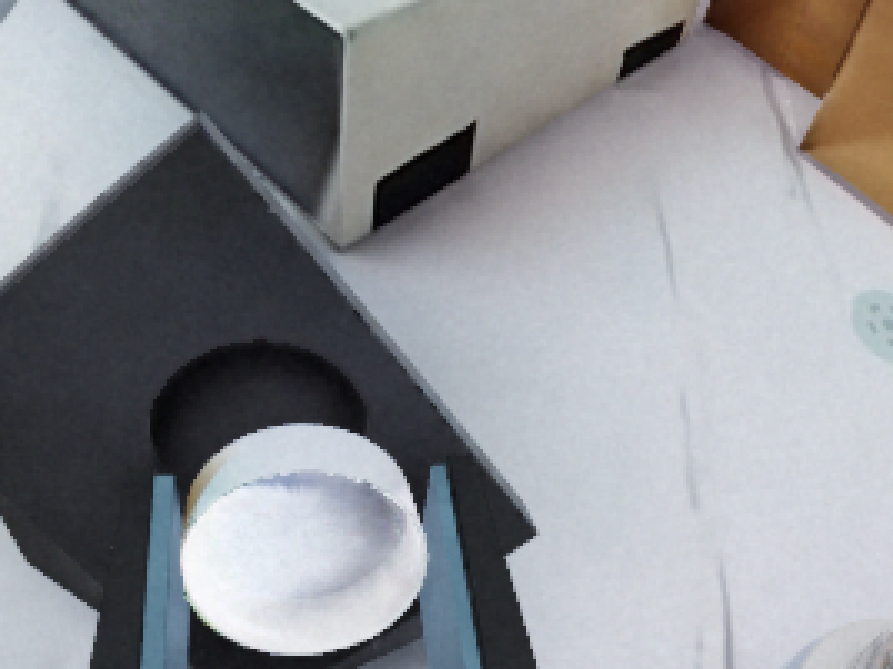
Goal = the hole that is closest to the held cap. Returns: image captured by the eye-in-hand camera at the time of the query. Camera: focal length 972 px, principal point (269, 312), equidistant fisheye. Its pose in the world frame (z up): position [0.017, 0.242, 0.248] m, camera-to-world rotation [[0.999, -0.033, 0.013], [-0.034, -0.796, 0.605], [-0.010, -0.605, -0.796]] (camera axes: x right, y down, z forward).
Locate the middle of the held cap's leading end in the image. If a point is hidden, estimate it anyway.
(299, 516)

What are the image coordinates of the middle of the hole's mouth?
(258, 445)

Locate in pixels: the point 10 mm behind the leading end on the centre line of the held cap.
(302, 555)

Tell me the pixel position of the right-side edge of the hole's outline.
(370, 438)

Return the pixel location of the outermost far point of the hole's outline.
(264, 538)

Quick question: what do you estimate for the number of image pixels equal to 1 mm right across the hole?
5.6

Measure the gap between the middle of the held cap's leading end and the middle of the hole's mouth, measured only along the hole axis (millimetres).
14.6 mm

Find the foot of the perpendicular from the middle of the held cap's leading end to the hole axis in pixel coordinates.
(259, 487)

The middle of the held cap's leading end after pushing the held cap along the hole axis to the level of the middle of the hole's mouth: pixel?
(295, 473)

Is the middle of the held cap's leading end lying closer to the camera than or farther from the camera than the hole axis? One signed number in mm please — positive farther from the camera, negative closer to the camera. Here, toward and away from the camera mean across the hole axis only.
6.2

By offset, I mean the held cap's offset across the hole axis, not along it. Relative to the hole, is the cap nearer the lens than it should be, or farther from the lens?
Farther

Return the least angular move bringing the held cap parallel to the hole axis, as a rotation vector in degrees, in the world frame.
[-6, 0, 0]

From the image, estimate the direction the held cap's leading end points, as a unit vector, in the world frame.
[0.01, 0.90, -0.44]

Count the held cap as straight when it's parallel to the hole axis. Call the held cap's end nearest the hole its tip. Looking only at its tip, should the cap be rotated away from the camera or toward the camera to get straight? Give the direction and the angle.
Away from the camera, 6°

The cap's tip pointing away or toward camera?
toward

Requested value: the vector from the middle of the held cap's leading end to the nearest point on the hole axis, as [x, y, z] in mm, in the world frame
[-6.5, 3.2, 5.1]

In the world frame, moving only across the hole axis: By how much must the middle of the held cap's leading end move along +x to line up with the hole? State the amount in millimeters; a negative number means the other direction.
-6.5

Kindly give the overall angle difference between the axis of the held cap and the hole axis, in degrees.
6°
